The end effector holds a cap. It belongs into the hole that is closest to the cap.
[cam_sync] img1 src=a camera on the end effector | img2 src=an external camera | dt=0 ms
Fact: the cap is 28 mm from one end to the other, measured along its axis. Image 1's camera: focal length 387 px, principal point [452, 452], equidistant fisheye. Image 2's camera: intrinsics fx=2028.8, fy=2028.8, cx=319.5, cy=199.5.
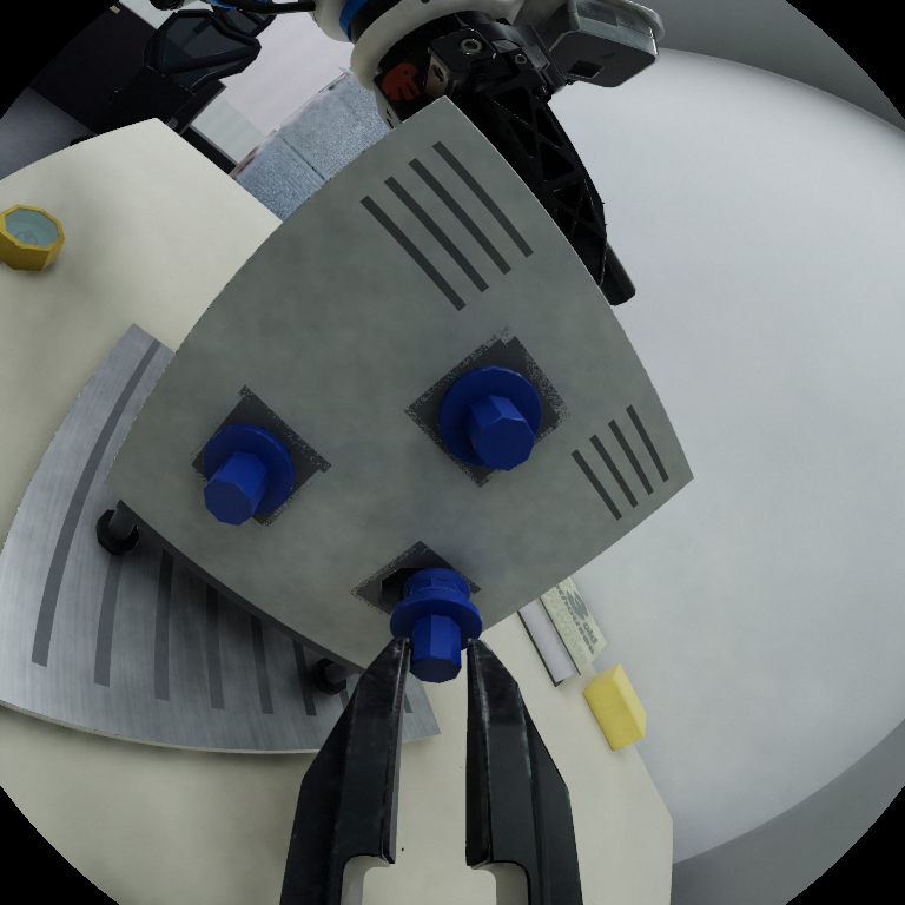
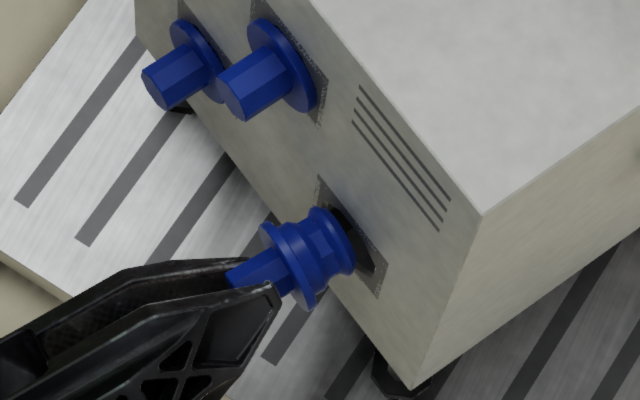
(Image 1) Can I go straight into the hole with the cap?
No. Tilt the cap's back end 6 degrees right, pivoting on its leading end. Move the cap 7 mm left and 5 mm to the far side. Then push it straight in.
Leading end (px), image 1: [436, 587]
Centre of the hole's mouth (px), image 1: [413, 593]
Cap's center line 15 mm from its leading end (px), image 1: [435, 628]
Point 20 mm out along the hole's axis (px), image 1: [417, 648]
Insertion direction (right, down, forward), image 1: [-0.13, -0.44, 0.89]
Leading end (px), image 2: [340, 235]
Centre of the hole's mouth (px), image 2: [348, 239]
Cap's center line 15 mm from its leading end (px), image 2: [284, 267]
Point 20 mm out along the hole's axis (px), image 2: [279, 286]
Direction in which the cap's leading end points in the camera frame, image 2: [0.86, -0.49, 0.17]
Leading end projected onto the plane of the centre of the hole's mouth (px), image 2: [352, 228]
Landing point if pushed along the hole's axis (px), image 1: [435, 578]
